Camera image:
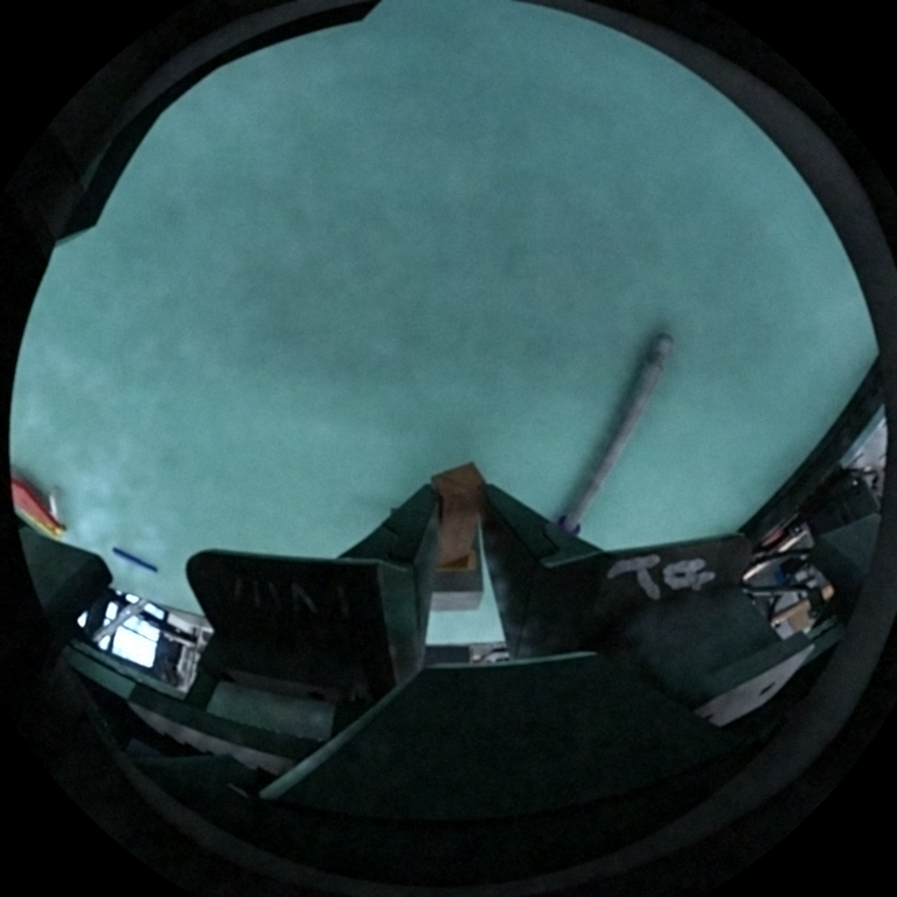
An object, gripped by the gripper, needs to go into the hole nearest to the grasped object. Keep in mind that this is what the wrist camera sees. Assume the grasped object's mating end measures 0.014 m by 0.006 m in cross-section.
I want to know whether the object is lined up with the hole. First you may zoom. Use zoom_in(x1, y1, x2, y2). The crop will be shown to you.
zoom_in(400, 470, 520, 590)
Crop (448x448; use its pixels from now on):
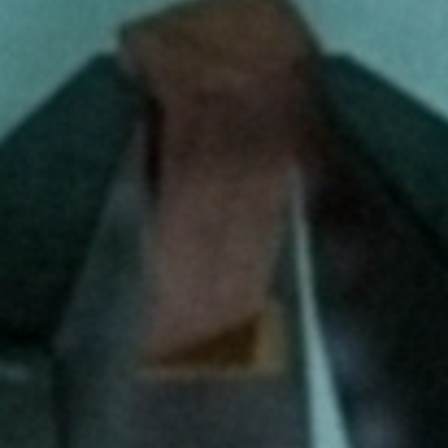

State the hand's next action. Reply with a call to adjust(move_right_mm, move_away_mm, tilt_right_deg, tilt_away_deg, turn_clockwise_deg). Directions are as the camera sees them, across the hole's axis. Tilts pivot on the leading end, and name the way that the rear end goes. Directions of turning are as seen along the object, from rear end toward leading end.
adjust(0.0, 0.4, 0, 0, 24)

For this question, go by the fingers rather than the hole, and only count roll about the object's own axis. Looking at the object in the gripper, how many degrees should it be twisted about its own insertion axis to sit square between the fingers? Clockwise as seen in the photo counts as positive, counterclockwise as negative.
24°
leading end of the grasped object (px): [199, 325]
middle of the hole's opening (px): [198, 337]
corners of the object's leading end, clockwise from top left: [135, 335], [248, 288], [262, 314], [148, 362]
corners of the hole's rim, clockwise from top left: [128, 307], [265, 305], [269, 367], [128, 369]
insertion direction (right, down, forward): [-0.02, 0.67, 0.74]
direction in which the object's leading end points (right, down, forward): [-0.02, 0.67, 0.74]
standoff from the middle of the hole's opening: 4 mm
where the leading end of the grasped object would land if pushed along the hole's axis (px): [198, 340]
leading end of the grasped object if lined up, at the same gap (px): [199, 322]
